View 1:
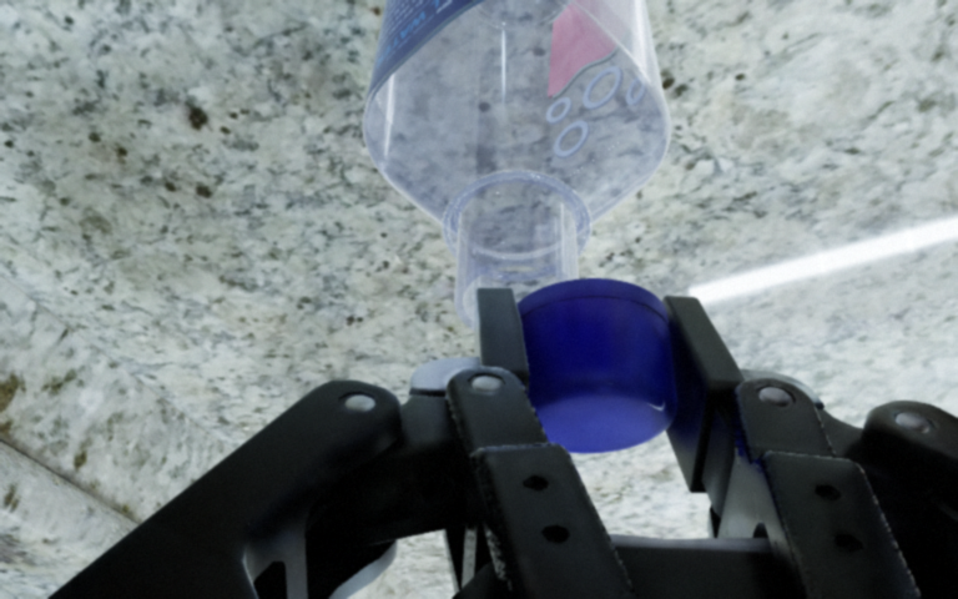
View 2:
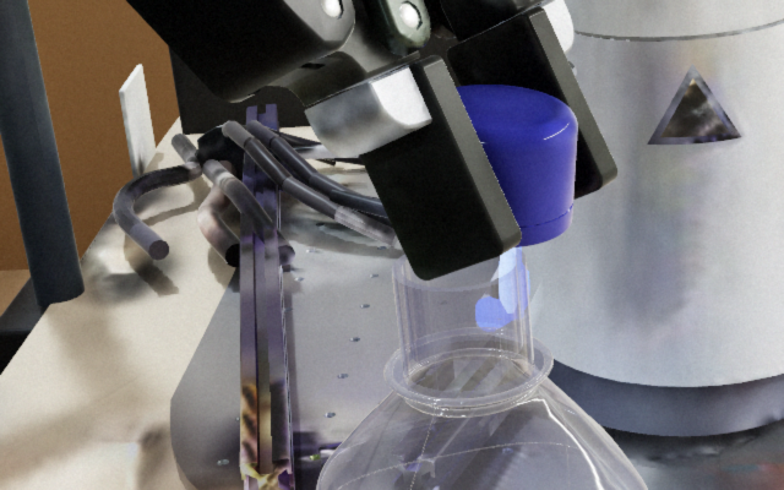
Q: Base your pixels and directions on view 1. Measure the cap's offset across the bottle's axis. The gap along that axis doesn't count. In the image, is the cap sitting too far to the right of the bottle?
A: Yes
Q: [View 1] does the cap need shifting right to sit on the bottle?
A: no
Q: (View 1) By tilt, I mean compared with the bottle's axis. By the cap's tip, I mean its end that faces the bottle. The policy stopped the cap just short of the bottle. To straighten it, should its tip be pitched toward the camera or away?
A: Its tip should be pitched away from the camera.
